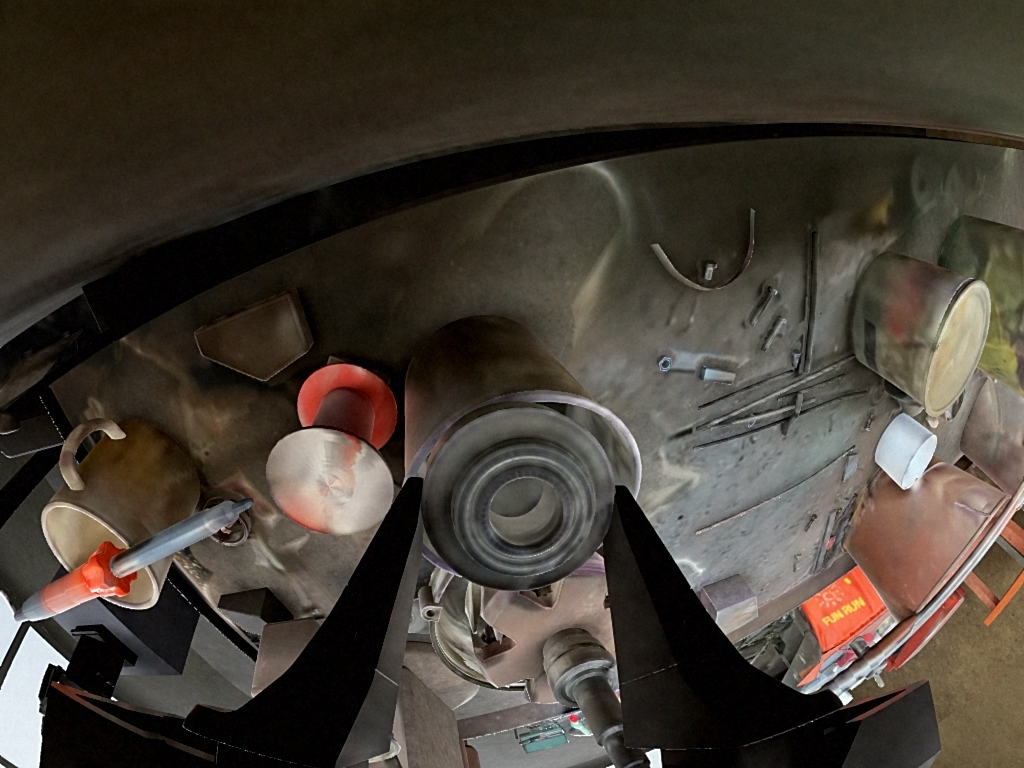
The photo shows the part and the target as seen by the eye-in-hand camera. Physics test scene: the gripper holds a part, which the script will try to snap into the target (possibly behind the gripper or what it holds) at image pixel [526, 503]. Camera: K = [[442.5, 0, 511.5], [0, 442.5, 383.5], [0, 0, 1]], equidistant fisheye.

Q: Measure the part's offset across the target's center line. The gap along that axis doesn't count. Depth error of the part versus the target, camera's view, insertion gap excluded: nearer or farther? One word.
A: nearer
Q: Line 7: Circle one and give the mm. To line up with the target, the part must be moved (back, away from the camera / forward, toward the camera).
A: Back, away from the camera, 26 mm
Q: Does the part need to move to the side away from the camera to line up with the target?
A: Yes
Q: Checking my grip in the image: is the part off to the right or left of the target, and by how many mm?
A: Left, 2 mm
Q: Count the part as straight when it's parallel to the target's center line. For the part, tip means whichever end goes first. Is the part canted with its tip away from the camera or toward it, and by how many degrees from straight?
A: Tip away from the camera, 22°
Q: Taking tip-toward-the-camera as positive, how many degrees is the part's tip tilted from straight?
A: -22 degrees
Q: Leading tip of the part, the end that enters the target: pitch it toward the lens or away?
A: Toward the lens
